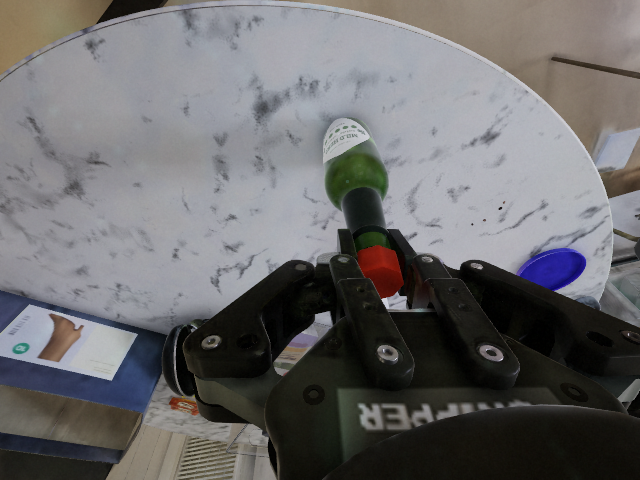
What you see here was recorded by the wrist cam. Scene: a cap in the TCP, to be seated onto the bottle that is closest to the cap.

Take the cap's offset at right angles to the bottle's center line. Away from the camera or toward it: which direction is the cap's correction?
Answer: Away from the camera.
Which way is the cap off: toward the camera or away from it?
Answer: Toward the camera, 2.2 mm.
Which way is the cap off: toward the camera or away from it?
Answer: Toward the camera, 2.2 mm.
